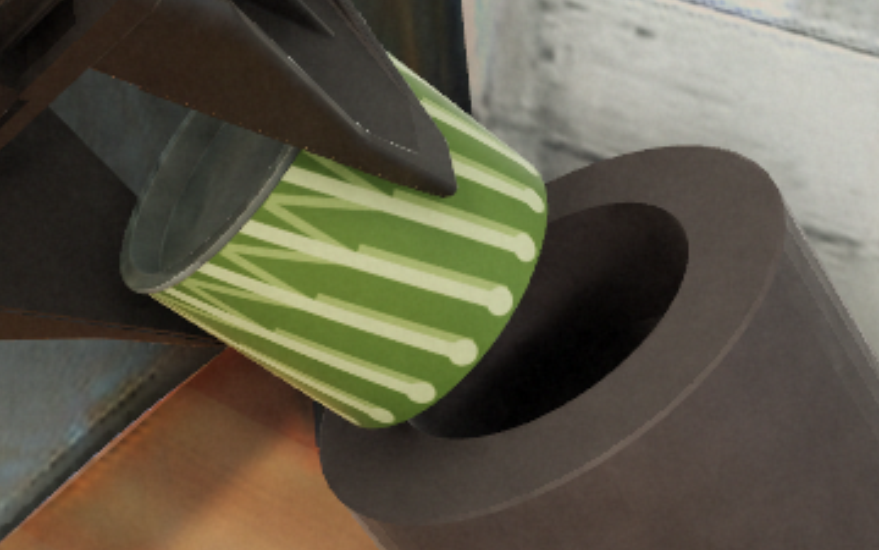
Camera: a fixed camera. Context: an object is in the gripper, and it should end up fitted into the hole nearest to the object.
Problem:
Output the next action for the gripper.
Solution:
Tilt the object's rear end 17 deg right and 4 deg away from the camera, pivoting on its leading end. Shift the object 0.0143 m right and 0.0092 m towards the camera. Then slide it straight in.
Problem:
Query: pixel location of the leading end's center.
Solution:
(436, 287)
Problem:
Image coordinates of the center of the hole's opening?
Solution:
(538, 312)
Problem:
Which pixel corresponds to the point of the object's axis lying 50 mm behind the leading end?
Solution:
(251, 157)
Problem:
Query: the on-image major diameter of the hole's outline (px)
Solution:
336 px
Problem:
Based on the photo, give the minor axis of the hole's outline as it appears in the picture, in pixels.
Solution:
164 px
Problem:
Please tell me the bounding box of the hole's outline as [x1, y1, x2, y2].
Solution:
[397, 202, 687, 438]
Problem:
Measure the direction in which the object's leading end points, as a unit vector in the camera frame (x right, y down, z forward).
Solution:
[0.72, 0.56, 0.40]
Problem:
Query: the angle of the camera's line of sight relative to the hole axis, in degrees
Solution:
61 deg
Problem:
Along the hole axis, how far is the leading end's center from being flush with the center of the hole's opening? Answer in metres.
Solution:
0.0140 m
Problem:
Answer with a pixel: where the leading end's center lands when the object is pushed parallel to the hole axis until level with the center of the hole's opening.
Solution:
(471, 335)
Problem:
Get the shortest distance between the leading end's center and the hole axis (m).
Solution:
0.0170 m
